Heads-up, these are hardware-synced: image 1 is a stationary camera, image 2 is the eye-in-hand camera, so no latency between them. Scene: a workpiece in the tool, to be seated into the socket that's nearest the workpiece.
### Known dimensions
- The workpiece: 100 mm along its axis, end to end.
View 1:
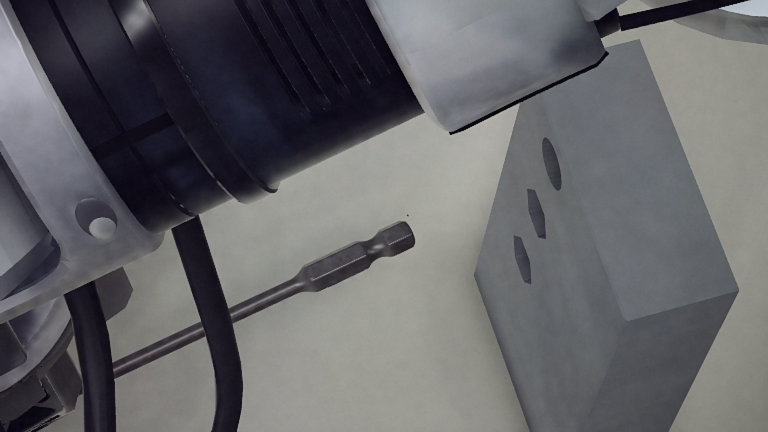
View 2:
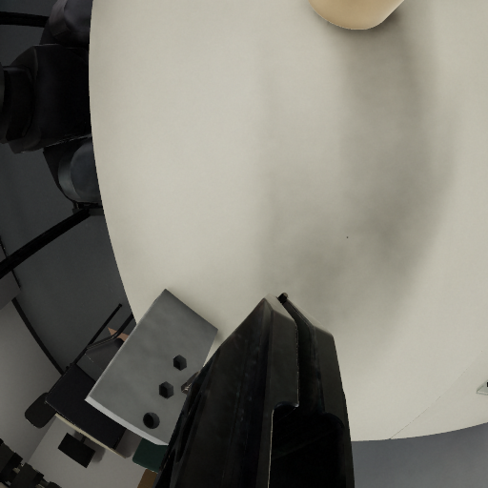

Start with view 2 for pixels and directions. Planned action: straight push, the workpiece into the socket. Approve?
Not yet. Swing the workpiece's tail end 9 degrees toward the bottom of the picture and 4 degrees to the far side, pivoting on its leading end. Shift the workpiece 4 mm toward the top of the picture and 2 mm to the far side. Then slide it straight in.
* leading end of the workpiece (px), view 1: (410, 232)
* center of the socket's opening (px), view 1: (536, 213)
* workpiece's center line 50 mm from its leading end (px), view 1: (209, 326)
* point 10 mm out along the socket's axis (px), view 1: (495, 224)
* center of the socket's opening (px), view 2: (166, 390)
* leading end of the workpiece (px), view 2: (185, 389)
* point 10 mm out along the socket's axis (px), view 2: (172, 387)
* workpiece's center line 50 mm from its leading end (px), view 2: (221, 357)
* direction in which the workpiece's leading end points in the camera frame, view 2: [-0.51, 0.72, 0.47]
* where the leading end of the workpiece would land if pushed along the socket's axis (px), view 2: (165, 396)
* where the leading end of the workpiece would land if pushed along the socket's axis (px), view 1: (536, 198)
